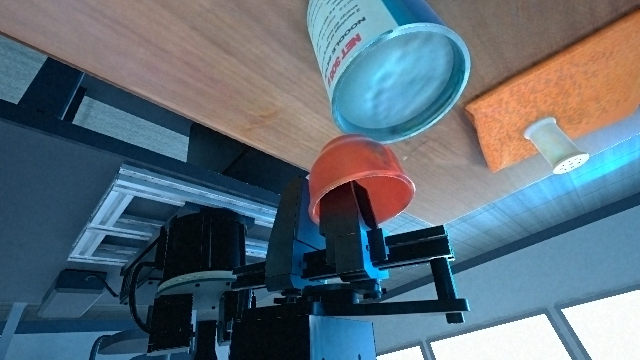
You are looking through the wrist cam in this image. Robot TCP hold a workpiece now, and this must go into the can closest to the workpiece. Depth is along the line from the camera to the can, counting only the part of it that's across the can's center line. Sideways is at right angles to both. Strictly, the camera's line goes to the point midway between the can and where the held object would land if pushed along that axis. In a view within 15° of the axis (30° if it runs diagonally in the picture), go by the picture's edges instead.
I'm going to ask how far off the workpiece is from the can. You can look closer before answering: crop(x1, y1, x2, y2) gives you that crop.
crop(150, 0, 500, 350)
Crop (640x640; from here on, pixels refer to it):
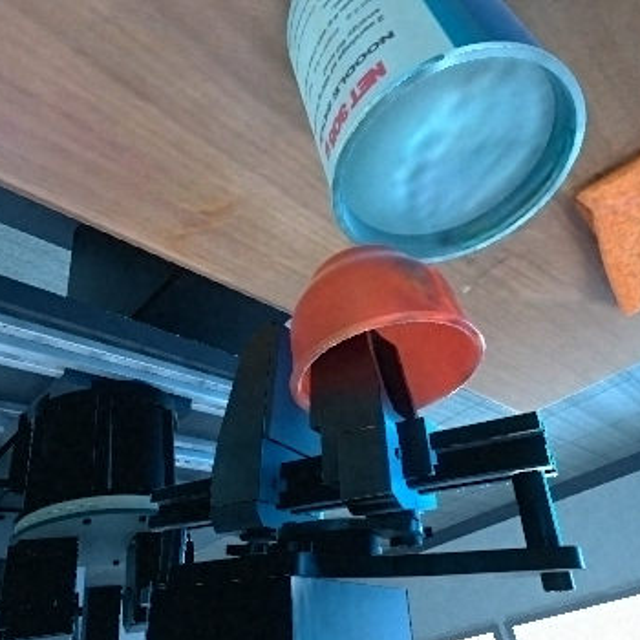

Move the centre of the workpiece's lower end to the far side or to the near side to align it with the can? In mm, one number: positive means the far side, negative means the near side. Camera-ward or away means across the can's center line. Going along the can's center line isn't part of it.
-11.5

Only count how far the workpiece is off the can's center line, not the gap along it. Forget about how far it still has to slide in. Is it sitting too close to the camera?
No

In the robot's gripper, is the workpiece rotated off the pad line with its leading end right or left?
left

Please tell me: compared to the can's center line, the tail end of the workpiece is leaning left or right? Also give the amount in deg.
left, 0.8 degrees
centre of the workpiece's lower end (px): [360, 278]
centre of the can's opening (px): [456, 176]
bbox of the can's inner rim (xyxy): [340, 59, 576, 258]
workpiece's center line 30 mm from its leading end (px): [386, 370]
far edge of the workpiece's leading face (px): [376, 305]
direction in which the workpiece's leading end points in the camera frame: [-0.16, -0.80, 0.58]
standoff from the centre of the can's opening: 9.0 mm
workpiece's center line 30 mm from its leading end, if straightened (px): [389, 371]
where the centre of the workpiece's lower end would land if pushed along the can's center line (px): [352, 254]
